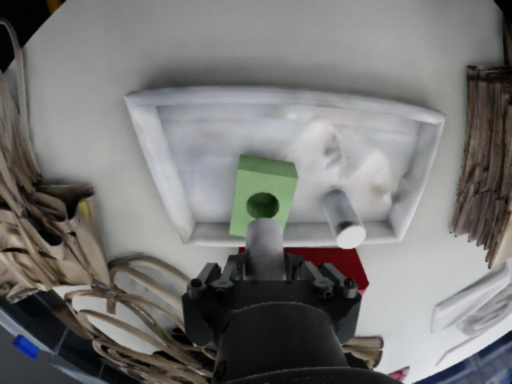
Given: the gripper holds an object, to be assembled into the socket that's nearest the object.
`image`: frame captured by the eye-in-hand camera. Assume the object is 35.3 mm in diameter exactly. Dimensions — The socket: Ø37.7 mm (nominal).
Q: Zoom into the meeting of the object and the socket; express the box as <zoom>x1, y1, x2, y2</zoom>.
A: <zoom>180, 150, 320, 290</zoom>
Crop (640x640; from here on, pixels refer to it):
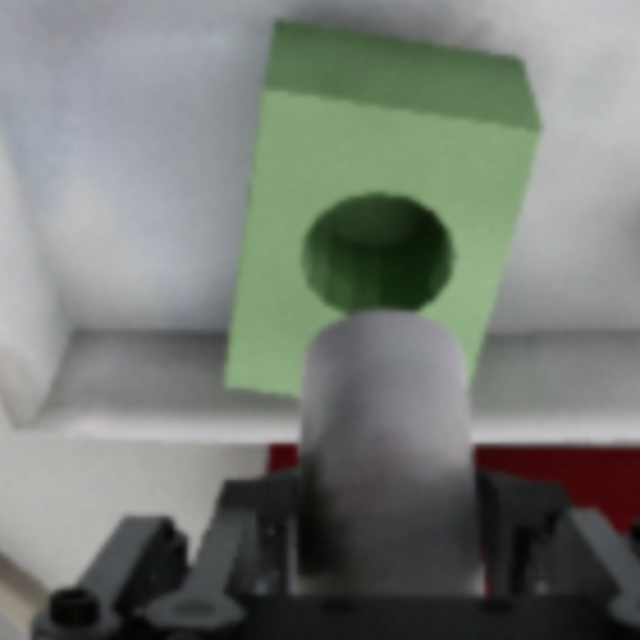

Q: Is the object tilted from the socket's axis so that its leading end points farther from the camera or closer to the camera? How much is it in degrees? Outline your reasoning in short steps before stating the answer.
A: Leading end at (383, 357)
50 mm back along its center line: (387, 550)
If it were straight, that would be at (386, 525)
The difference has a component of 27.9 px farther from the camera
At about 3.39 px/mm, that's 27.9 / 3.39 = 8.2 mm
Its tail end leans asin(8.2 / 50) = 9° that way, so its leading end points closer to the camera
Answer: Closer, 9°

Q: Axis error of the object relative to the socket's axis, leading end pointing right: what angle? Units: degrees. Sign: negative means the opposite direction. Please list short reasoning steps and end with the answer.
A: Leading end at (383, 357)
50 mm back along its center line: (387, 550)
If it were straight, that would be at (386, 525)
The difference has a component of 1.5 px right
At about 5.24 px/mm, that's 1.5 / 5.24 = 0.3 mm
Its tail end leans asin(0.3 / 50) = 0° that way
Answer: 0

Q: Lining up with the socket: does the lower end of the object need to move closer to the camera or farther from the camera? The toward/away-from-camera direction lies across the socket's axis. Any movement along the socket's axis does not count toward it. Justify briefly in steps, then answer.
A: Leading end at (383, 357), socket at (378, 259)
Gap along the axis ≈ 34.8 mm
Pushed straight in, it lands at (381, 267)
Its miss has a component of 8.3 px farther from the camera
Scale that way ≈ 3.32 px/mm
Offset = 8.3 / 3.32 = 2.5 mm
Answer: Closer

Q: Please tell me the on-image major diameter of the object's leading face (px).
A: 155 px

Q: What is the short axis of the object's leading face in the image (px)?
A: 101 px

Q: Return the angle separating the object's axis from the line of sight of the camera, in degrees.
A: 49°

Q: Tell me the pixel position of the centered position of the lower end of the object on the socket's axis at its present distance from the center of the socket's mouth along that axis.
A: (379, 348)
